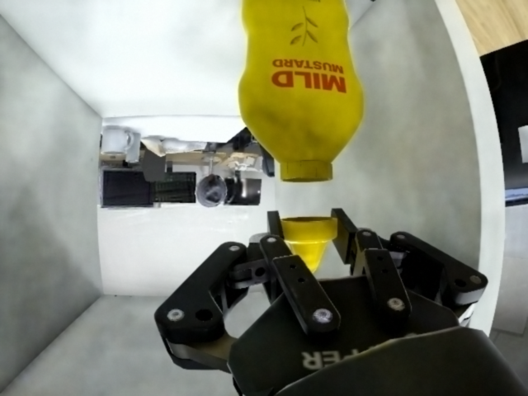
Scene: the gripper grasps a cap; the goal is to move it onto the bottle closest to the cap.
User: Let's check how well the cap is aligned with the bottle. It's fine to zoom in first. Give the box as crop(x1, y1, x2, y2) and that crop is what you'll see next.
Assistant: crop(220, 150, 360, 290)
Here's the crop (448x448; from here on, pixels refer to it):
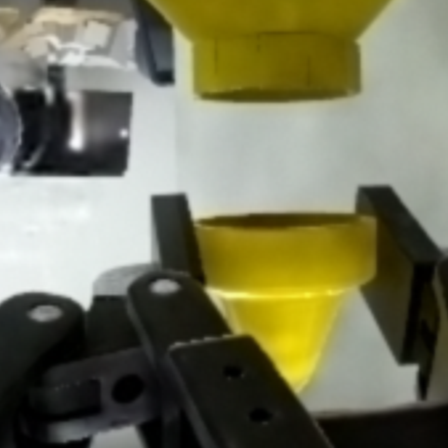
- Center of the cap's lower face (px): (279, 219)
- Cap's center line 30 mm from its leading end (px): (280, 366)
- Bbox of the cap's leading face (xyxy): [182, 212, 376, 229]
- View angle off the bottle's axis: 84.4 degrees
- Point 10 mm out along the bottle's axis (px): (277, 148)
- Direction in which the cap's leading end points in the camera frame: [-0.03, -1.00, 0.00]
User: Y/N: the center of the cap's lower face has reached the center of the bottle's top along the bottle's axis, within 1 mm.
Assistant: No
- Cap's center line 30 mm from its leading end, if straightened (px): (280, 367)
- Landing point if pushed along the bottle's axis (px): (276, 98)
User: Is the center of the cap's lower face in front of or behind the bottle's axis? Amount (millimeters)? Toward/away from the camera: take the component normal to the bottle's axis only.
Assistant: Can't tell exactly from this view: somewhere between 3.0 mm behind and 25.0 mm behind. I'd look again from closer, or from another side.
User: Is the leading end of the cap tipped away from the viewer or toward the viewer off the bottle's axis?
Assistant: Toward
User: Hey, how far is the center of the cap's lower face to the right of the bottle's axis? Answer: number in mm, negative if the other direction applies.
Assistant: +0.1
